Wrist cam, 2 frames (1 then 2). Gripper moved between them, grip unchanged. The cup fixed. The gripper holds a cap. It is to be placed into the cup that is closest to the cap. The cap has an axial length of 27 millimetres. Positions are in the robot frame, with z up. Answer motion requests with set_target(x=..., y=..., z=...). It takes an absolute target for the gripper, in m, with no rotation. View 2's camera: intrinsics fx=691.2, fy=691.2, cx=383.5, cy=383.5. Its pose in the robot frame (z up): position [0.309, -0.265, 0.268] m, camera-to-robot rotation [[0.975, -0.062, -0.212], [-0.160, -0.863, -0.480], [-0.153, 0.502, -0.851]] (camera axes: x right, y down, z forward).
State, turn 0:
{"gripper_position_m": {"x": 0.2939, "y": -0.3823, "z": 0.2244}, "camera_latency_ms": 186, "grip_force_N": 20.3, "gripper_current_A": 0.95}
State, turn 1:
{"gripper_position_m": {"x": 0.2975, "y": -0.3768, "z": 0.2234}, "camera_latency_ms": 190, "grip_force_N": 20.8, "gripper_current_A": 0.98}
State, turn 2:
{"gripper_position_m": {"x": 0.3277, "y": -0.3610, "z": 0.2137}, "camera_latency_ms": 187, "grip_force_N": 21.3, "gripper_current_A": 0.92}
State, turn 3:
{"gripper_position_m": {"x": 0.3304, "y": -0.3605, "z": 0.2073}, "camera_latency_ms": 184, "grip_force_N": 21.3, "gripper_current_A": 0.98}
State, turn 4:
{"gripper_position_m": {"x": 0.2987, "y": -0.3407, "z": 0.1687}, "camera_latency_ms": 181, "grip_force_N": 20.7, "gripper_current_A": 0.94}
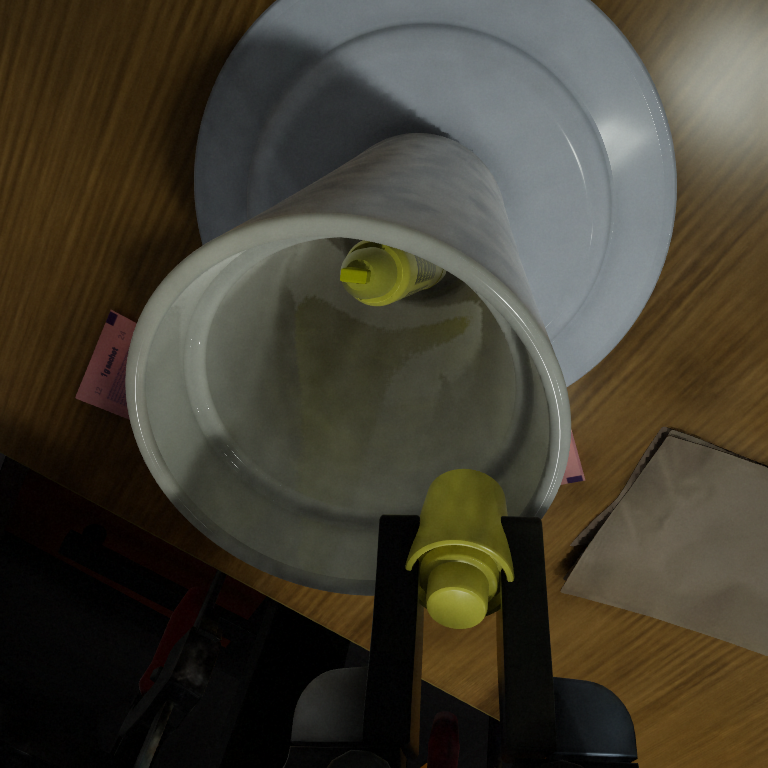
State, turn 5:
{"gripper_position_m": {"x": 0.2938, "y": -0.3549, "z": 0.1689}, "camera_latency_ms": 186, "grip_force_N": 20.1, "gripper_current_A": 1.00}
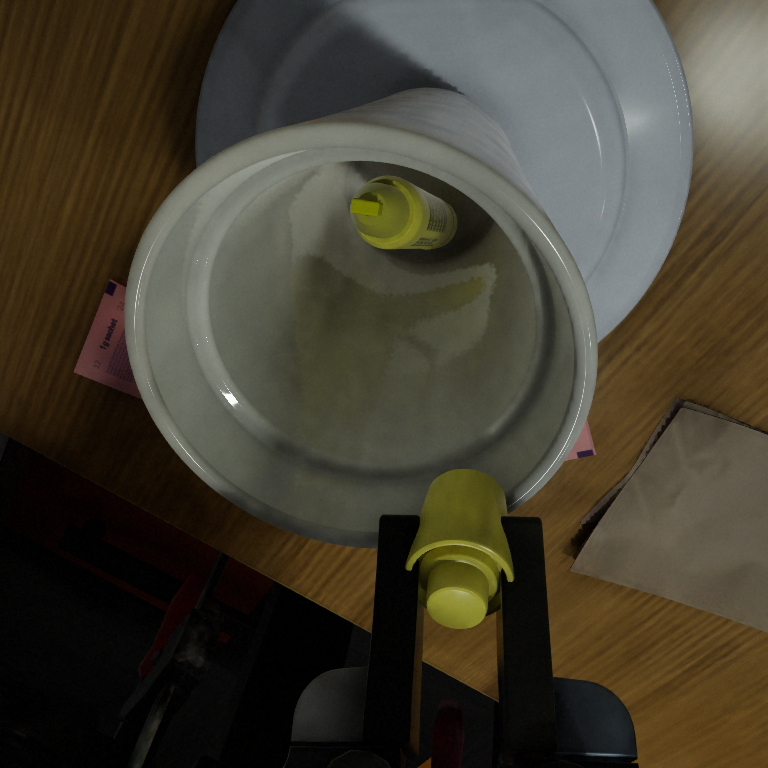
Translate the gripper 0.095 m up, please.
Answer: set_target(x=0.2938, y=-0.3549, z=0.2639)
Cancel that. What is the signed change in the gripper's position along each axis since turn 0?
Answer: {"x": -0.0001, "y": 0.0274, "z": -0.0555}
